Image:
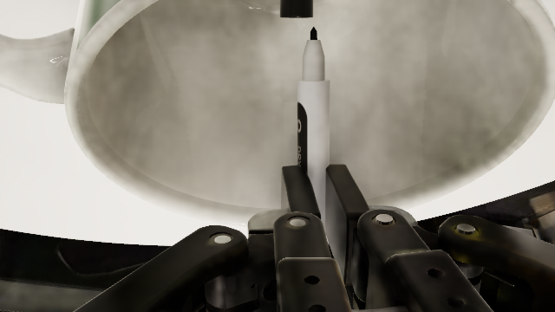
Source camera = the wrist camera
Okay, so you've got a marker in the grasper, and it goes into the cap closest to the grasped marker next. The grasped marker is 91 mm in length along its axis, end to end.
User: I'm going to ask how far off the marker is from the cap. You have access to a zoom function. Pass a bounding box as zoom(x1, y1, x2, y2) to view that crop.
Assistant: zoom(230, 0, 380, 150)
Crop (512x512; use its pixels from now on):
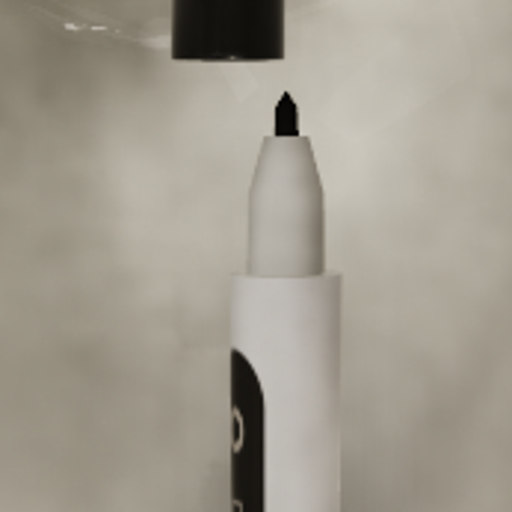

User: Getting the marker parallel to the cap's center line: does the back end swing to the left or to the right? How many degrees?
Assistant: left, 0.6°

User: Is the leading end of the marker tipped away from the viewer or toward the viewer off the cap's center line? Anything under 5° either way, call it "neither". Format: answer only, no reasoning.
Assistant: neither

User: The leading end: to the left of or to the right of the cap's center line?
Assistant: right

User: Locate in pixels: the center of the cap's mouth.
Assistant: (227, 60)

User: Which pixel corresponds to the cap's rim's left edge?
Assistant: (185, 61)

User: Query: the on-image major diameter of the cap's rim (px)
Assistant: 83 px

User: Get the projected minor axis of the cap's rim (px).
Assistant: 2 px

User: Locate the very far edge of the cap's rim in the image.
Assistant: (228, 61)

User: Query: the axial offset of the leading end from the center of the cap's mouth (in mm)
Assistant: 2.5 mm

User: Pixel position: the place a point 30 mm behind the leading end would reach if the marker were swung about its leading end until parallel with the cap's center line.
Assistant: (281, 426)

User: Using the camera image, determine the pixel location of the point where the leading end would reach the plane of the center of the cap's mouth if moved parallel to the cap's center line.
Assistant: (286, 60)
